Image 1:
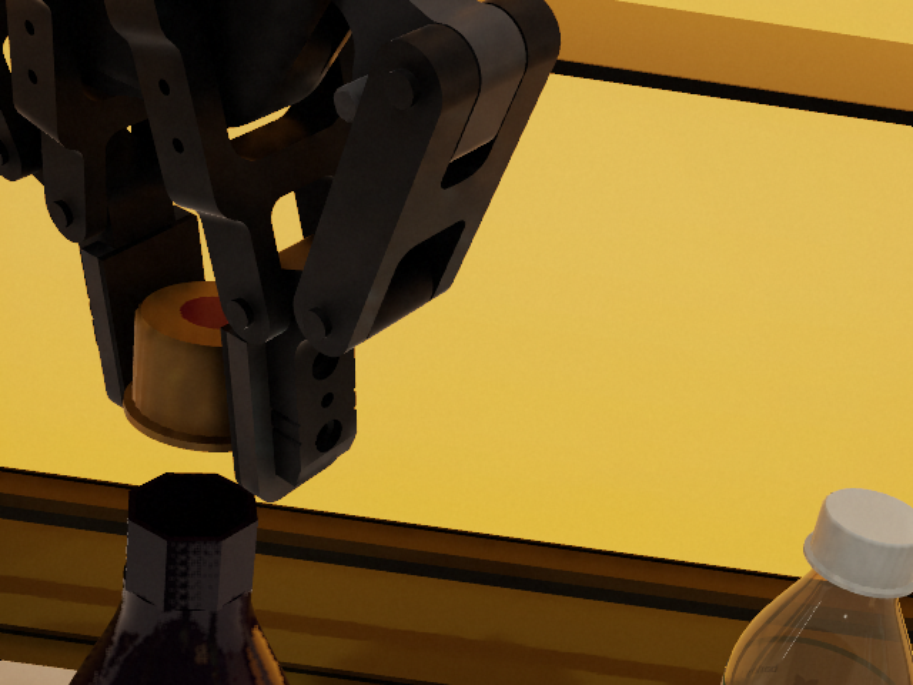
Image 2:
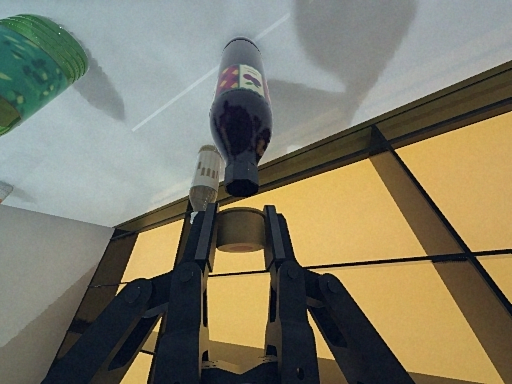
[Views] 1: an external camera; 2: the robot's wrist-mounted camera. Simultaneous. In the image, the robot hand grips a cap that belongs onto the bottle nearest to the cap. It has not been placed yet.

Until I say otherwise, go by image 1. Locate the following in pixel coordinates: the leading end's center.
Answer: [212, 407]
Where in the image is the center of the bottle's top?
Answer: [193, 504]
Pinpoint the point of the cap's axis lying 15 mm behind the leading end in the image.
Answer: [217, 336]
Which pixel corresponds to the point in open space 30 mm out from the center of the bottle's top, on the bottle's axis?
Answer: [201, 368]
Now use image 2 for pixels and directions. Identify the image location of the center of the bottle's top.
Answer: [241, 189]
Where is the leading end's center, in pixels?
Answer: [241, 217]
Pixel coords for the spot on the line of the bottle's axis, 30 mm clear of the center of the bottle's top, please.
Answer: [241, 229]
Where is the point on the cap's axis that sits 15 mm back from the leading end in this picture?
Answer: [241, 240]
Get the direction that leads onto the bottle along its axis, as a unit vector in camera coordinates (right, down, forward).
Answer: [-0.04, -0.85, 0.53]
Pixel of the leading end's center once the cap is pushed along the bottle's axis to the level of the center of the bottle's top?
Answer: [241, 191]
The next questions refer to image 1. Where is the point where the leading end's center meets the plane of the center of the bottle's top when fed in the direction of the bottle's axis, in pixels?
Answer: [206, 498]
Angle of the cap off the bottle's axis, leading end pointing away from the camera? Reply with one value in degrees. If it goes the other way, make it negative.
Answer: 0
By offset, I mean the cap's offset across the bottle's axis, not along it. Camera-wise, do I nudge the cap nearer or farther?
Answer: nearer
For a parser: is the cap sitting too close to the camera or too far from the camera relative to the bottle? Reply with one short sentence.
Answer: It is too far from the camera.
